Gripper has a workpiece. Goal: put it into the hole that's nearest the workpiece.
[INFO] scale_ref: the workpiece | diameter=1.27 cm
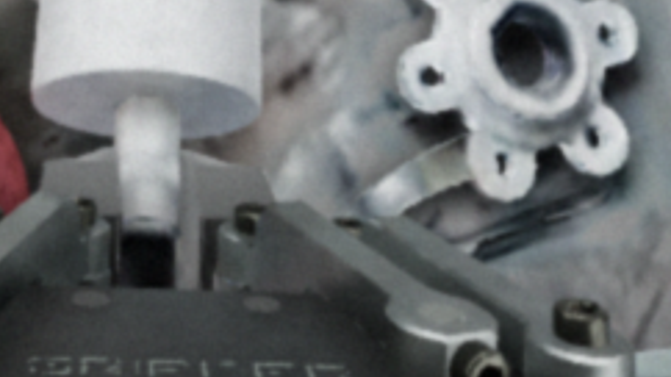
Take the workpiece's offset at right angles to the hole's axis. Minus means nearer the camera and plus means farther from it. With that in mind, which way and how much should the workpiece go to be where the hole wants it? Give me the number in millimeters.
+5 mm
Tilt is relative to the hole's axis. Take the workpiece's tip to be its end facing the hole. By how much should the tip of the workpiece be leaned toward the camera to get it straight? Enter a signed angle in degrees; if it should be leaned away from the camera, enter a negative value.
16°
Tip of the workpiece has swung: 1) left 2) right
1
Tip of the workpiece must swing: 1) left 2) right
2
